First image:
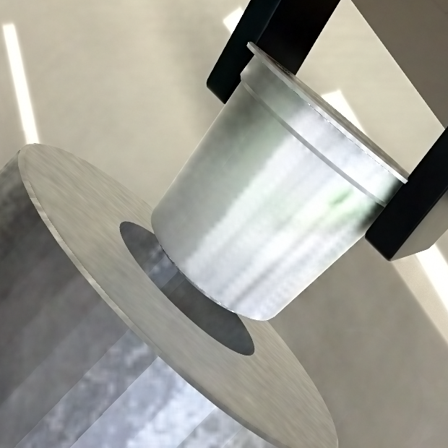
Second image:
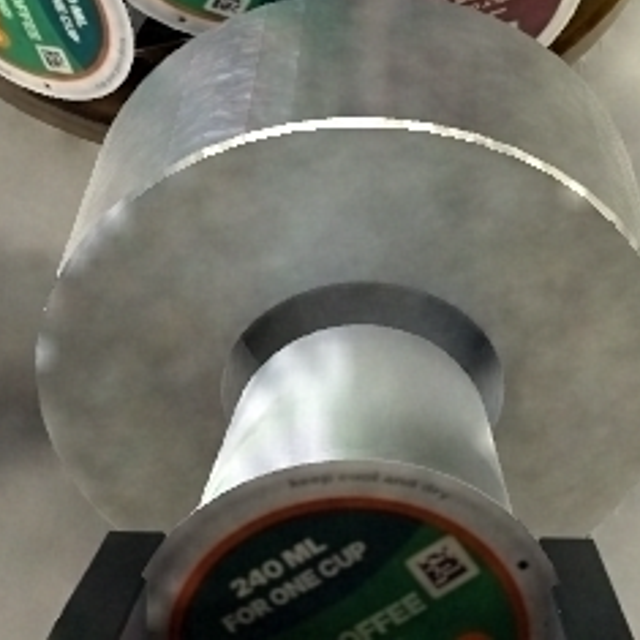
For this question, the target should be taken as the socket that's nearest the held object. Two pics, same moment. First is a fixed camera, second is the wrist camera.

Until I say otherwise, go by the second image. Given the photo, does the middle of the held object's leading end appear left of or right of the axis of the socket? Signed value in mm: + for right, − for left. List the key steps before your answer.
Leading end at (361, 428), socket at (363, 394)
Gap along the axis ≈ 6.3 mm
Pushed straight in, it lands at (362, 398)
Its miss has a component of 1.4 px left
Scale that way ≈ 6.8 px/mm
Offset = 1.4 / 6.8 = 0.2 mm
So: -0.2

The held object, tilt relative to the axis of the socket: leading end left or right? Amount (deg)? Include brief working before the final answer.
Leading end at (361, 428)
30 mm back along its center line: (354, 565)
If it were straight, that would be at (356, 597)
The difference has a component of 3.2 px left
At about 8.09 px/mm, that's 3.2 / 8.09 = 0.4 mm
Its back end leans asin(0.4 / 30) = 1° that way, so its leading end points right
So: 1 degree right

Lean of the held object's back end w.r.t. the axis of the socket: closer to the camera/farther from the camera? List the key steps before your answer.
Leading end at (361, 428)
30 mm back along its center line: (354, 565)
If it were straight, that would be at (356, 597)
The difference has a component of 28.5 px closer to the camera
At about 5.62 px/mm, that's 28.5 / 5.62 = 5.1 mm
Its back end leans asin(5.1 / 30) = 10° that way, so its leading end points farther from the camera
So: closer

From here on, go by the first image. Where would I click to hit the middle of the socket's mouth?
(188, 285)

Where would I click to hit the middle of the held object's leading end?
(209, 267)

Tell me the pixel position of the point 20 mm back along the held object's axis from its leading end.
(266, 201)

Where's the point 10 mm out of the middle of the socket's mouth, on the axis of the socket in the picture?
(219, 254)

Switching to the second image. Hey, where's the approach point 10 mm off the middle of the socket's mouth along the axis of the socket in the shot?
(362, 442)

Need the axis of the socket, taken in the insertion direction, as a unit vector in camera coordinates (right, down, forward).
[-0.07, -0.49, 0.87]

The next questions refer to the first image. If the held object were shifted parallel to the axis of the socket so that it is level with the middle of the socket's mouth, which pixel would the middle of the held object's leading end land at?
(190, 286)
